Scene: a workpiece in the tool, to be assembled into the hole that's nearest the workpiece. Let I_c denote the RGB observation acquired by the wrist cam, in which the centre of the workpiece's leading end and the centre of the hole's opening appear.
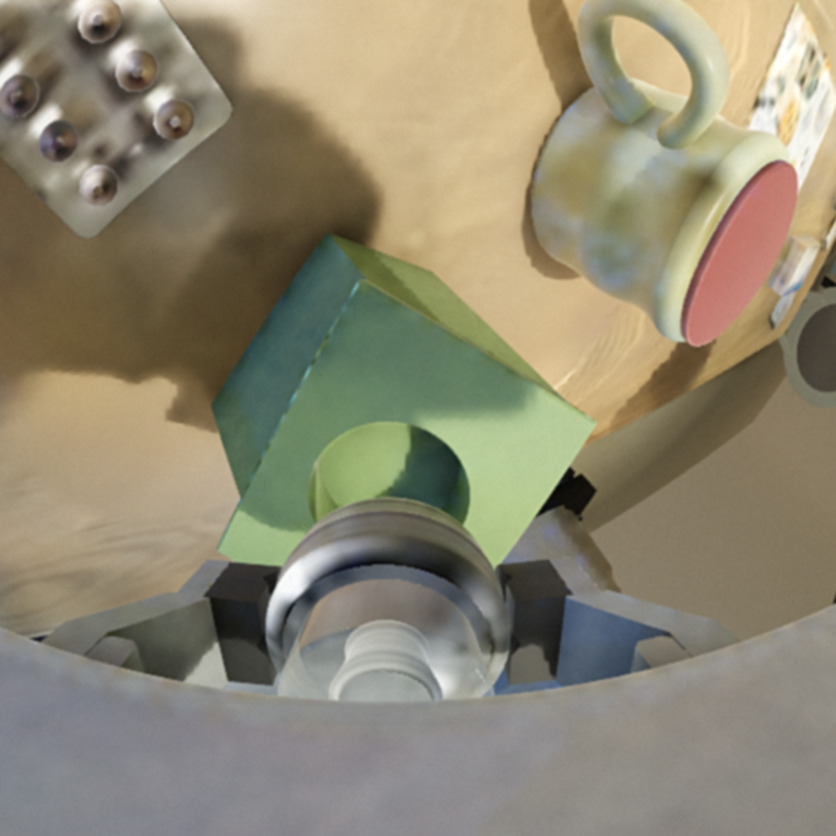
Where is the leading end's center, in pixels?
(389, 588)
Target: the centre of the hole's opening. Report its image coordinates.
(388, 499)
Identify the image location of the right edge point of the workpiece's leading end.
(489, 589)
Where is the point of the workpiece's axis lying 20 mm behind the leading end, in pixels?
(387, 645)
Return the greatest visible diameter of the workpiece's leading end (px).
198 px
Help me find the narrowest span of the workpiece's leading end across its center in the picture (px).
168 px
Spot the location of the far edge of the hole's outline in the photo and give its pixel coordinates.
(386, 567)
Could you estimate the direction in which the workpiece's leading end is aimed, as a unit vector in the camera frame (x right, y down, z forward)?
[-0.07, -0.01, 1.00]
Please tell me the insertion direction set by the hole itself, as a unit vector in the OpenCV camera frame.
[-0.07, -0.14, 0.99]
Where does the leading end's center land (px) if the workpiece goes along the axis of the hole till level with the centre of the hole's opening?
(391, 515)
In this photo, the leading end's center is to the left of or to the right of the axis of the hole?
right
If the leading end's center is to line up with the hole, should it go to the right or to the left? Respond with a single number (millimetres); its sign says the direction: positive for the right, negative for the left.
-1
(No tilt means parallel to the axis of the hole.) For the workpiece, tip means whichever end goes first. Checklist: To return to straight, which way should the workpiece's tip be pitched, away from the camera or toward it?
The tip should be pitched 7° toward the camera.
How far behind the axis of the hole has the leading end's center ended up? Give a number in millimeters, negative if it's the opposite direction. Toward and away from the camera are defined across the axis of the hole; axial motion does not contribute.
5
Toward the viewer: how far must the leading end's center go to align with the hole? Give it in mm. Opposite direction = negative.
5
